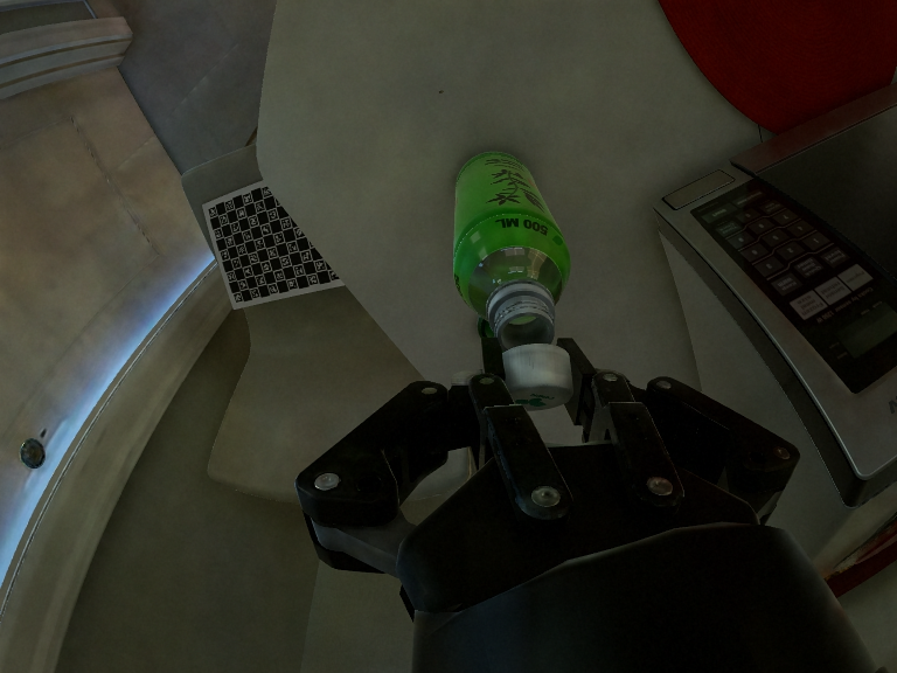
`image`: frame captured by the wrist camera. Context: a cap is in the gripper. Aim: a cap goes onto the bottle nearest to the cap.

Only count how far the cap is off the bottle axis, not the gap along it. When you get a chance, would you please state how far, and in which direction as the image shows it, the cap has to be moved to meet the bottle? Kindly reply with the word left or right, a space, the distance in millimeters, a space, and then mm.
left 1.0 mm

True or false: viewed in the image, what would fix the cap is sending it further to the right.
False

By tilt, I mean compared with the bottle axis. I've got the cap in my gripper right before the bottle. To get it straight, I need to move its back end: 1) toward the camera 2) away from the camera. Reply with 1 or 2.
1

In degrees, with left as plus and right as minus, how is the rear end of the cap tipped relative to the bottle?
+5.1°

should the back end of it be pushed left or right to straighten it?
right

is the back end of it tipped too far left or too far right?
left
